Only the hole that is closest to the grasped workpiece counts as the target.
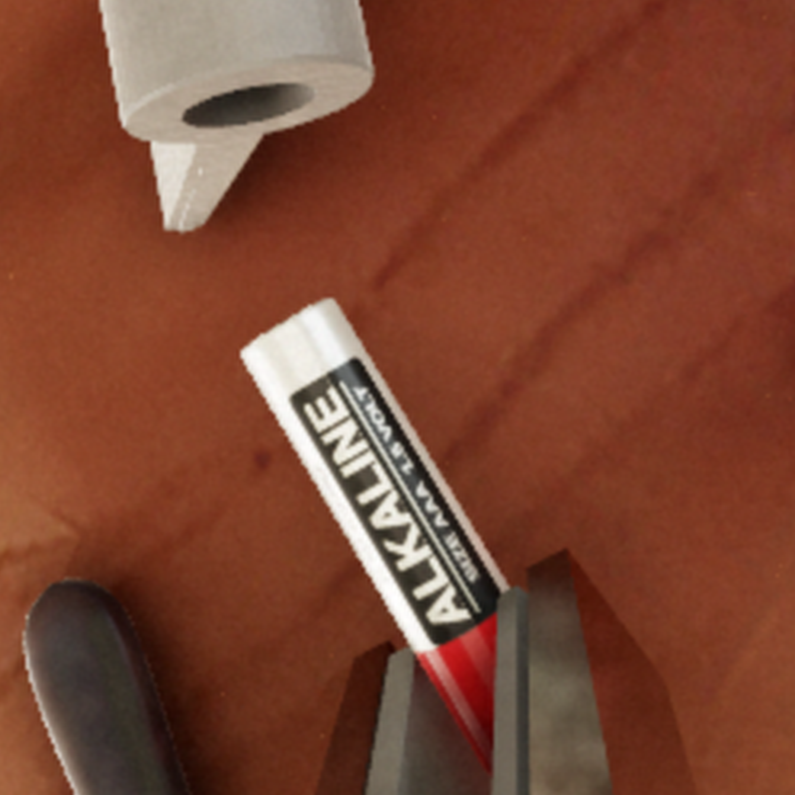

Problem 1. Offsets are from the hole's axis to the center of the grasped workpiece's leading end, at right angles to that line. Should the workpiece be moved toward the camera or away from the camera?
toward the camera

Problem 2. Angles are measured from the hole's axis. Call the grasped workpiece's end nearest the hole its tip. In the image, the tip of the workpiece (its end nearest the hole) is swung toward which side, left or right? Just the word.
left

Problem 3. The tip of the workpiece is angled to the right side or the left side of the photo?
It is angled to the left side.

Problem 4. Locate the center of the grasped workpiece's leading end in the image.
(284, 323)

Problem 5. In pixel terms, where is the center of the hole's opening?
(249, 106)

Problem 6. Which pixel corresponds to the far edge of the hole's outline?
(252, 123)

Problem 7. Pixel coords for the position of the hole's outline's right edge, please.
(317, 93)

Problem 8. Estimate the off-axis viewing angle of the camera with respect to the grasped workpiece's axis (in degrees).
86°

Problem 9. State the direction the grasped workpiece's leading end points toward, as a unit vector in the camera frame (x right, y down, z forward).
[-0.51, -0.85, 0.15]

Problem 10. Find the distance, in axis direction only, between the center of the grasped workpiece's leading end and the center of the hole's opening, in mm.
20.5 mm

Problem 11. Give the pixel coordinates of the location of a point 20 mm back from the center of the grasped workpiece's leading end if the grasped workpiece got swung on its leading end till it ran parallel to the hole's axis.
(327, 538)

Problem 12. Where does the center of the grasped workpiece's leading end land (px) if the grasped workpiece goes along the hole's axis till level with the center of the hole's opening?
(244, 115)

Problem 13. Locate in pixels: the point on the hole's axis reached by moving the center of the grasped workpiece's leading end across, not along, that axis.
(291, 319)
